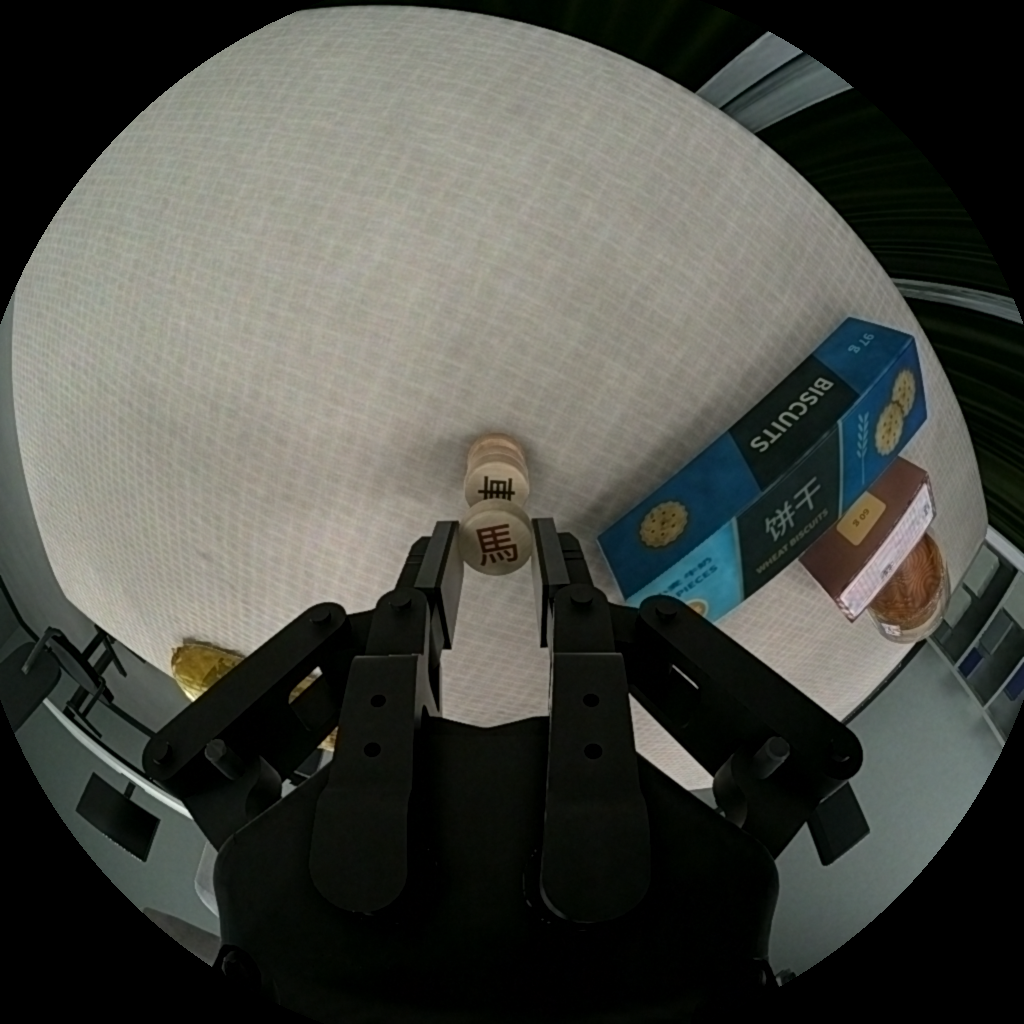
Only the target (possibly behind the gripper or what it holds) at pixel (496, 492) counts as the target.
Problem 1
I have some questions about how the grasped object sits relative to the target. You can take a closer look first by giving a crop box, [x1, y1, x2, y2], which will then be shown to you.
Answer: [410, 450, 580, 620]
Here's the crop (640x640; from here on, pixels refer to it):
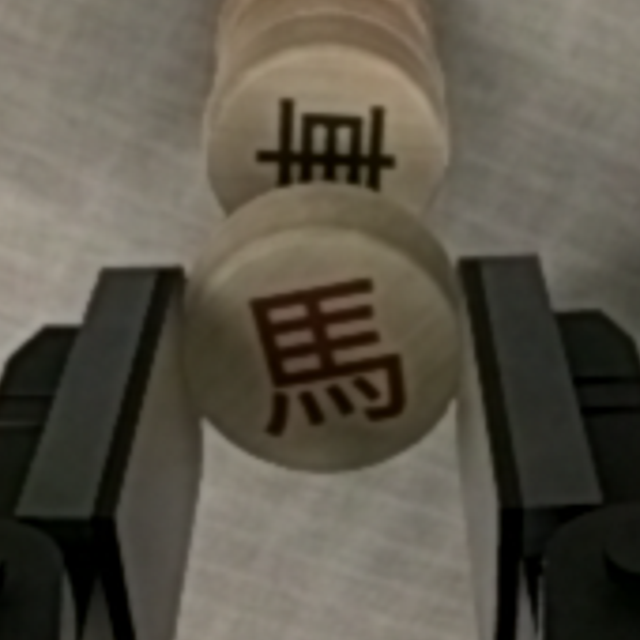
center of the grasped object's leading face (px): (324, 301)
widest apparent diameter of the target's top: 243 px
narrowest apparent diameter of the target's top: 218 px
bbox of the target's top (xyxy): [203, 45, 446, 265]
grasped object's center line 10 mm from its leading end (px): (322, 358)
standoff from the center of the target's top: 17.6 mm
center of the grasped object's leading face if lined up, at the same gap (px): (322, 245)
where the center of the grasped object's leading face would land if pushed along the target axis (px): (327, 211)

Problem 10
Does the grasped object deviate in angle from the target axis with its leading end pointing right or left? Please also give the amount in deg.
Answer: right, 0.4°

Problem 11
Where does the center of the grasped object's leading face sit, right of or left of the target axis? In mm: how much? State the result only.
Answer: right, 0.3 mm

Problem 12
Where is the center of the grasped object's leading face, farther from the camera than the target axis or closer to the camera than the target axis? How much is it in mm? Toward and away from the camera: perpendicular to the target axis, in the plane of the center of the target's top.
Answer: farther, 5.8 mm

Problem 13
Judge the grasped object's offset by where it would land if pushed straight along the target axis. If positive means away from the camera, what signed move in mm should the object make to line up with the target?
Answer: -5.8 mm
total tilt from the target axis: 2.4°
